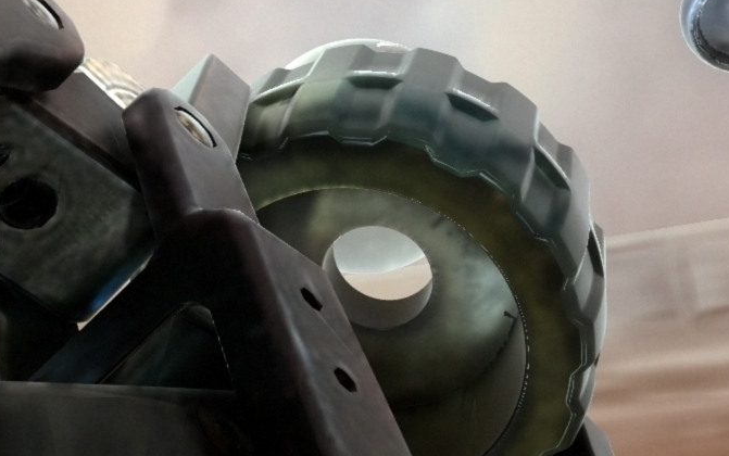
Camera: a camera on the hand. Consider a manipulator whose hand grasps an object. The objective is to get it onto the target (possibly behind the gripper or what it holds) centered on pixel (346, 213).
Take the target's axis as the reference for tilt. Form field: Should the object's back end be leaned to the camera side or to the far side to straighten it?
The back end should be leaned 7° to the far side.
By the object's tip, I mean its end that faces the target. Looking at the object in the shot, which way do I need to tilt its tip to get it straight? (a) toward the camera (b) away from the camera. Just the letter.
a
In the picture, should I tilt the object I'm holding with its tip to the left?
Yes
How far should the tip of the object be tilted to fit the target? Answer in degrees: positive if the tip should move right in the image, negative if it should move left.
-3°
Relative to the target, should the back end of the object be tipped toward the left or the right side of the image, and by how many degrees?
Toward the right side, 3 degrees
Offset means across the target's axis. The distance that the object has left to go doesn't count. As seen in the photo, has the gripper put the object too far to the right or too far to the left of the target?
It has put it too far to the right.
